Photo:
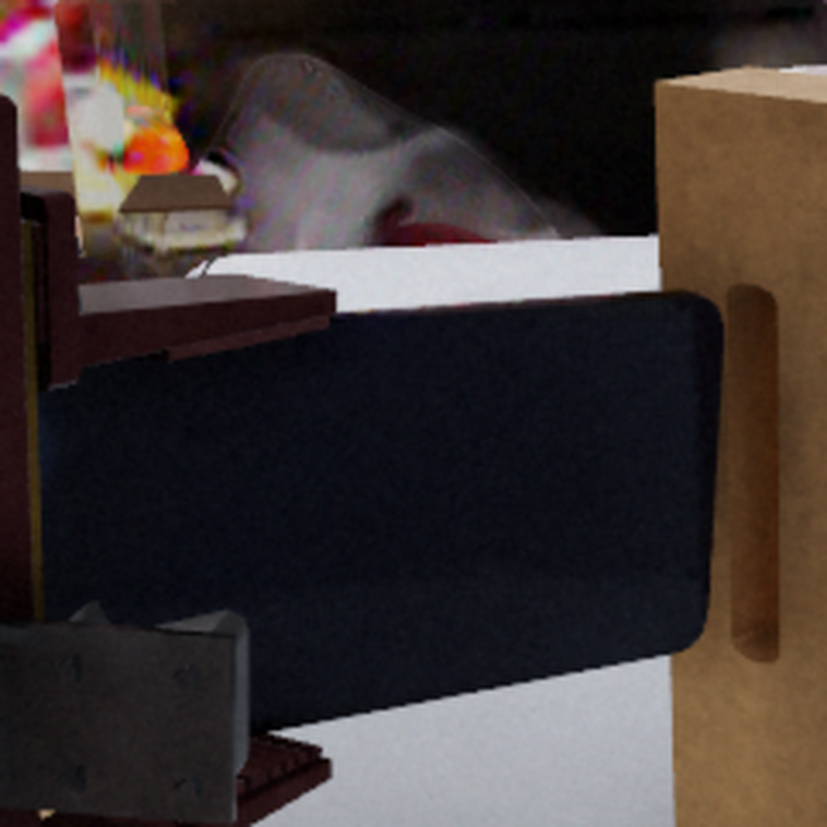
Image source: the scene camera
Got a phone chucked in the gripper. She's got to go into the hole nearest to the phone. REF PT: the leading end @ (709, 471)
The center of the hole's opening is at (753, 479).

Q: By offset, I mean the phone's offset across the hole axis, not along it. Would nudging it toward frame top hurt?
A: Yes

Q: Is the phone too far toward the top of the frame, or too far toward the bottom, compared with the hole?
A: Too far toward the top

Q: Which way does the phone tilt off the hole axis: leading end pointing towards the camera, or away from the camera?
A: towards

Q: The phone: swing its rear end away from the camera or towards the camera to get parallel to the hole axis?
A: towards

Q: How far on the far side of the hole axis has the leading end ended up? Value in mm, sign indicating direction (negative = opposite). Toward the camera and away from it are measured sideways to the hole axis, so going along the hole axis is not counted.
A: 0.8

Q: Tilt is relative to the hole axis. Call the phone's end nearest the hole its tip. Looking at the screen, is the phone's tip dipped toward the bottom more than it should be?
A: Yes

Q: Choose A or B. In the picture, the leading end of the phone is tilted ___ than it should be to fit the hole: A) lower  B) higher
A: A
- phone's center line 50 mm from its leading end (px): (510, 497)
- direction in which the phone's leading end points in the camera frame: [0.75, -0.18, 0.64]
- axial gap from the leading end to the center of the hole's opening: 10.4 mm
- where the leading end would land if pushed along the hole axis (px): (744, 460)
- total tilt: 8 deg
